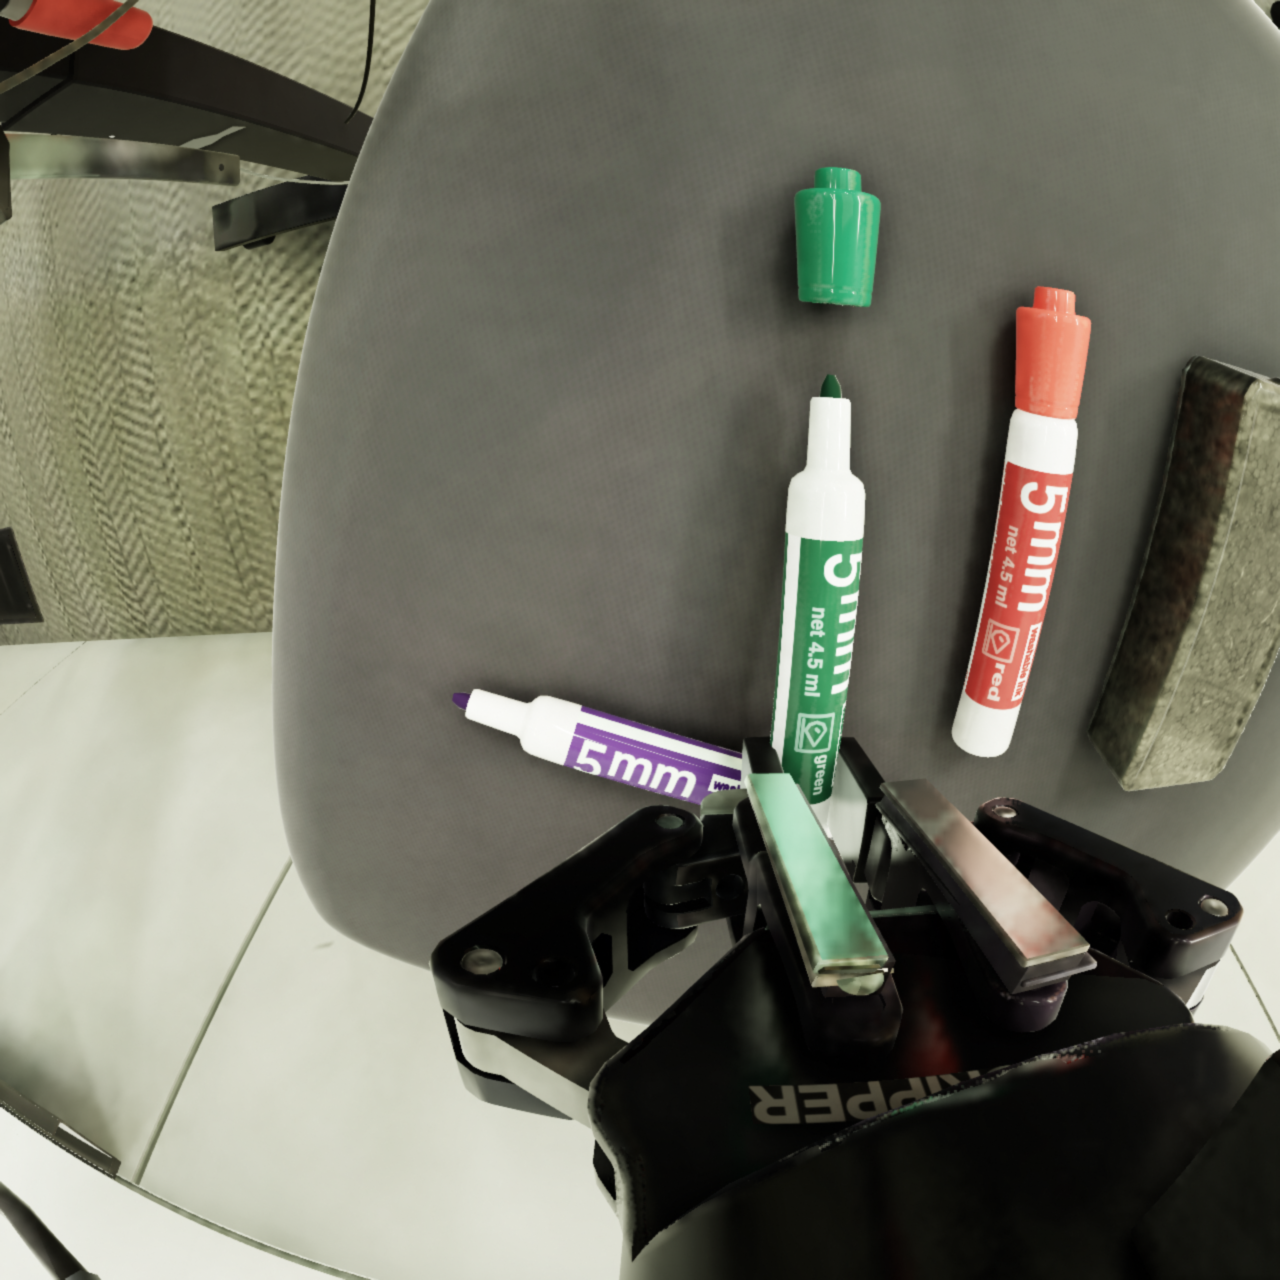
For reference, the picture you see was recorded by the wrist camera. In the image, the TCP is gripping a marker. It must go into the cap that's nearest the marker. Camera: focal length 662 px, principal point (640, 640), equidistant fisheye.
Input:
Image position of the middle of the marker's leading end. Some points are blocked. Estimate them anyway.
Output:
(831, 374)
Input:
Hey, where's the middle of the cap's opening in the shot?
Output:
(834, 303)
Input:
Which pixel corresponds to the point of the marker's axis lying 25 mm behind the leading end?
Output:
(827, 488)
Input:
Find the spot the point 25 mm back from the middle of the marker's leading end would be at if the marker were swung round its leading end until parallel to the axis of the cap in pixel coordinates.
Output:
(822, 485)
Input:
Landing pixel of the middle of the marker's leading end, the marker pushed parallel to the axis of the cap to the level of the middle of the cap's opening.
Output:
(835, 303)
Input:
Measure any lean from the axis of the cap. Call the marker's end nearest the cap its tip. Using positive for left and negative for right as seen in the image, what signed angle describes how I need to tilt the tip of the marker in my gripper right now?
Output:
-2°
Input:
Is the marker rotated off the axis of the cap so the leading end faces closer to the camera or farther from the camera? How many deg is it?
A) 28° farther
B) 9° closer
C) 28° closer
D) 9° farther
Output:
D
